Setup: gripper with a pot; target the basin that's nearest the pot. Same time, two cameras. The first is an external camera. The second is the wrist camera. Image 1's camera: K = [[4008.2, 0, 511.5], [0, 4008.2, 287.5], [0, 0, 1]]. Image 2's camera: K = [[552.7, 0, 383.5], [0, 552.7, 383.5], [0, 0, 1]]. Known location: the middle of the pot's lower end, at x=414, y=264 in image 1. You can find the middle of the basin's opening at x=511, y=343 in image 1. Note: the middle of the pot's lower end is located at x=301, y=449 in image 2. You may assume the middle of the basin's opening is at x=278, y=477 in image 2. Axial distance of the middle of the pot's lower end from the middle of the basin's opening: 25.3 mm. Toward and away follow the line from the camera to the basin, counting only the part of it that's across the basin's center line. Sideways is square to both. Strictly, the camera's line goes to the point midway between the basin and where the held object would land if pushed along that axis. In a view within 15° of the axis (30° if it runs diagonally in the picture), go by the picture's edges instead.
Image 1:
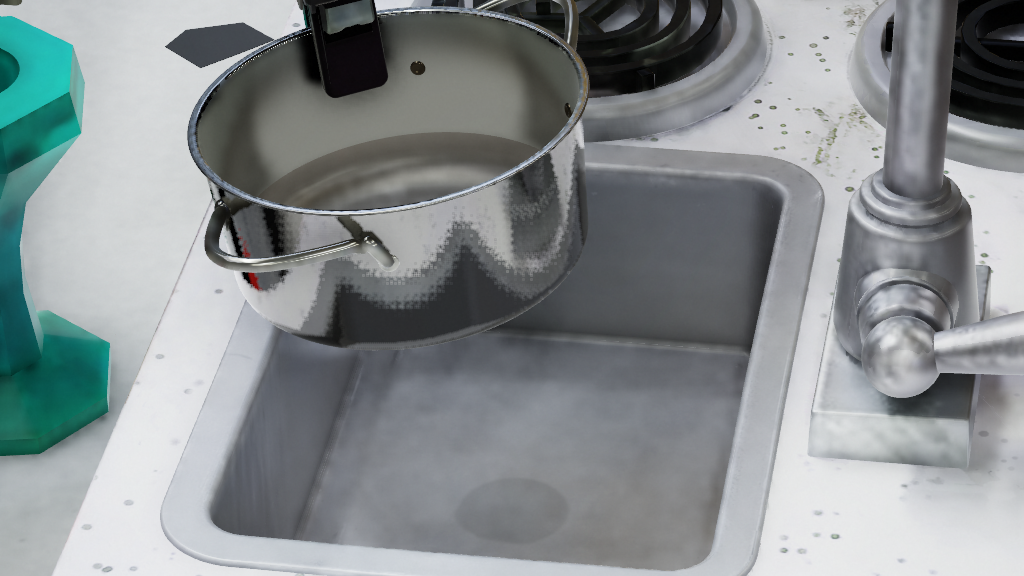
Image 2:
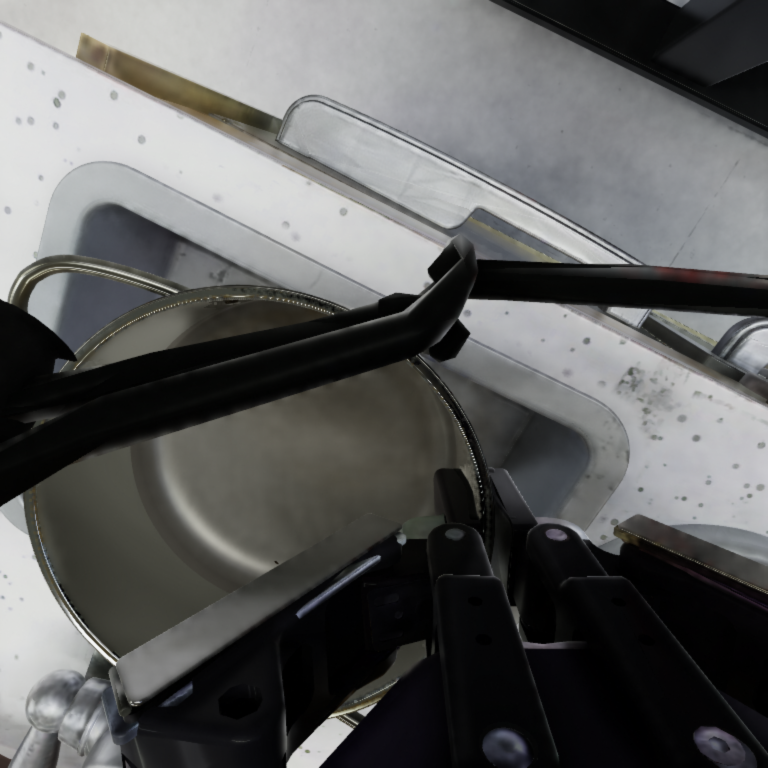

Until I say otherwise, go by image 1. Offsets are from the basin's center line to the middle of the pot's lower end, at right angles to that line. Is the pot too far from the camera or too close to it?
Too far from the camera, by 11.5 mm.

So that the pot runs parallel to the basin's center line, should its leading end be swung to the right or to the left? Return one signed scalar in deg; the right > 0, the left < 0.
-6

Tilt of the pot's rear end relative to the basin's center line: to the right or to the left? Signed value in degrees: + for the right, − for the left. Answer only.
-6

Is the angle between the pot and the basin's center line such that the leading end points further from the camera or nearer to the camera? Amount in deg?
nearer, 1 degree

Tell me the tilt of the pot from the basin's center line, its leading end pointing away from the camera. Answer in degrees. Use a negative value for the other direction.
-1
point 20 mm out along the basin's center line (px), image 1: x=509, y=293
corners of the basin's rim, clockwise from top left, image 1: x=342, y=147, x=790, y=177, x=709, y=574, x=195, y=531
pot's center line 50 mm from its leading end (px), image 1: x=392, y=134
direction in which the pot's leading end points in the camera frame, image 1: [0.13, 0.83, 0.54]
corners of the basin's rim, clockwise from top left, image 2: x=87, y=187, x=608, y=444, x=426, y=701, x=8, y=504
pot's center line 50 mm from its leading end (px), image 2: x=263, y=508
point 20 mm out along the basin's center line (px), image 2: x=264, y=501
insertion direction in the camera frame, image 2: [0.13, -0.33, 0.94]
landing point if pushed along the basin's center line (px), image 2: x=317, y=422
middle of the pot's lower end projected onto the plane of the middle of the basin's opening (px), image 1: x=417, y=327
